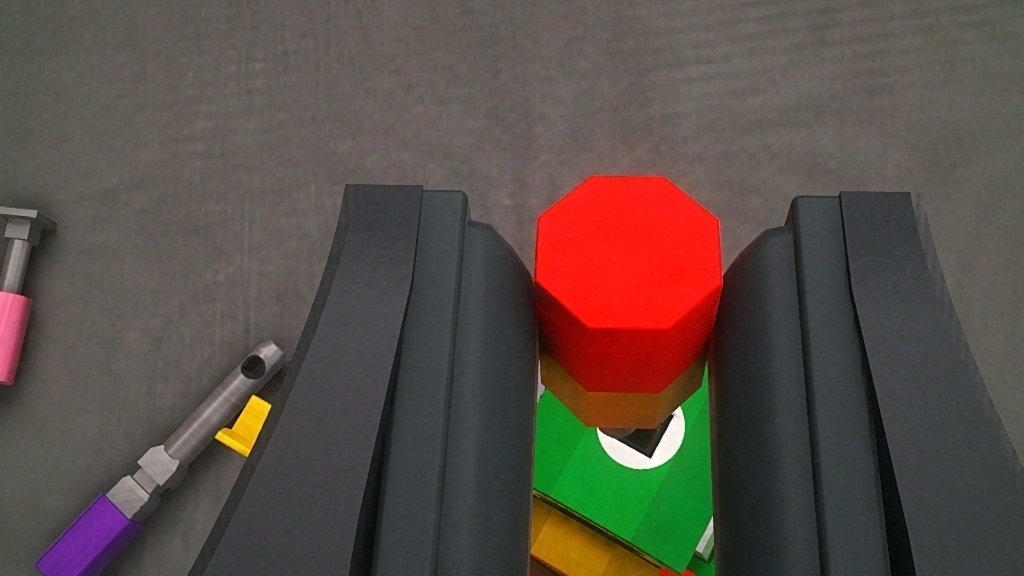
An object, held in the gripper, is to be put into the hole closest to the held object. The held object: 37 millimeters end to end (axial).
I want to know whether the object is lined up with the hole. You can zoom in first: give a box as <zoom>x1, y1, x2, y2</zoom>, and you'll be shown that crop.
<zoom>480, 250, 780, 550</zoom>
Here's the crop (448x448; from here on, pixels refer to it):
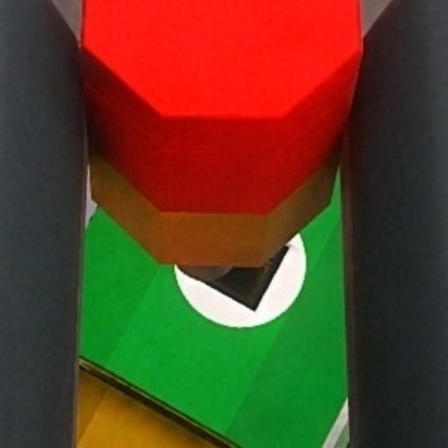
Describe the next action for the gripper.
Tilt the object's tail end 17° toward the bottom of the picture, pivoting on its leading end. Shift the object 4.3 mm to the right and 4.6 mm toward the top of the picture. Then guide it straight in.
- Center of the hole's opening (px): (240, 261)
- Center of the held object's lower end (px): (203, 261)
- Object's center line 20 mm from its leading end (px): (211, 137)
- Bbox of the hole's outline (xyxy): [194, 215, 285, 307]
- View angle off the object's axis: 24°
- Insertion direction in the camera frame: [0.08, 0.24, 0.97]
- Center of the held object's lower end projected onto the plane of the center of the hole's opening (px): (197, 308)
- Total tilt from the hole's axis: 17°
